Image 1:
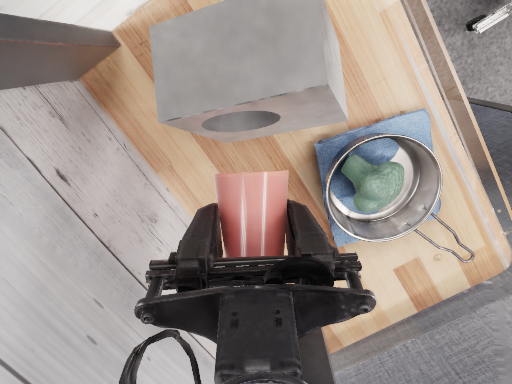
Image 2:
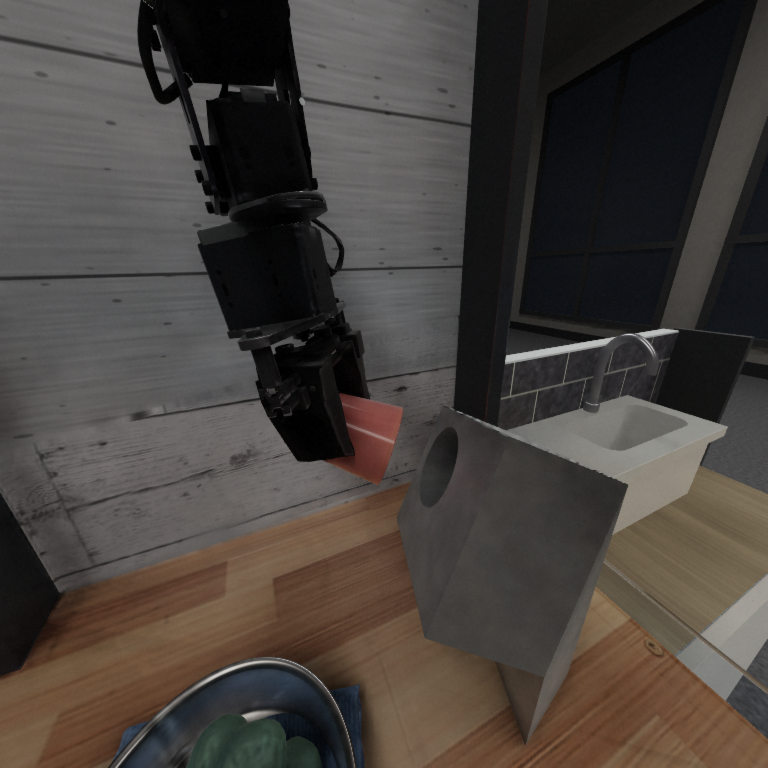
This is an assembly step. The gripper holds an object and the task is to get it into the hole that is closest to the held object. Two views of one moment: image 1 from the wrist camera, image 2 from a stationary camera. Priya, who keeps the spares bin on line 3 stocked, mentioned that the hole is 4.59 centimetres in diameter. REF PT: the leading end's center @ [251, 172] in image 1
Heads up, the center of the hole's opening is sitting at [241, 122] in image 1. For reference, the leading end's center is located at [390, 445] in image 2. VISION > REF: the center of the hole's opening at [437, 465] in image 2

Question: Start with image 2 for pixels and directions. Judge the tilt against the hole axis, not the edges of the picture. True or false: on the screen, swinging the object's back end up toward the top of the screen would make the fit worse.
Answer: False

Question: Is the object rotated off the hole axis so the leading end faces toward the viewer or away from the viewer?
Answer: Toward

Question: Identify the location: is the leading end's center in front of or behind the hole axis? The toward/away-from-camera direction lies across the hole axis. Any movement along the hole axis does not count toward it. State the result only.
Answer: In front

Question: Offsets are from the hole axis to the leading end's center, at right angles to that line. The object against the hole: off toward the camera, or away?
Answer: toward the camera
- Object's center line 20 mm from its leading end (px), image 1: [252, 207]
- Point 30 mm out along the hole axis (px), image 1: [246, 173]
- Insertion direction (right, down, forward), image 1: [-0.11, -0.99, 0.04]
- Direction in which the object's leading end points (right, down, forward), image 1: [-0.05, -1.00, -0.05]
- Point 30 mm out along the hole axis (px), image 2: [387, 446]
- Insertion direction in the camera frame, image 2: [0.92, 0.37, 0.09]
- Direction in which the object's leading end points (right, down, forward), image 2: [0.95, 0.32, 0.00]
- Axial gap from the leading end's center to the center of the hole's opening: 30 mm
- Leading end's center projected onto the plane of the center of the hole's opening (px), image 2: [440, 464]
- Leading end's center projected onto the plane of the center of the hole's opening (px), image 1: [245, 120]

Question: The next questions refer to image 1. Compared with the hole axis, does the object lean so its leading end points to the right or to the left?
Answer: Right

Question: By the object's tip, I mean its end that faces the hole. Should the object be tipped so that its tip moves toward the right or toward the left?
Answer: Its tip should move toward the left.
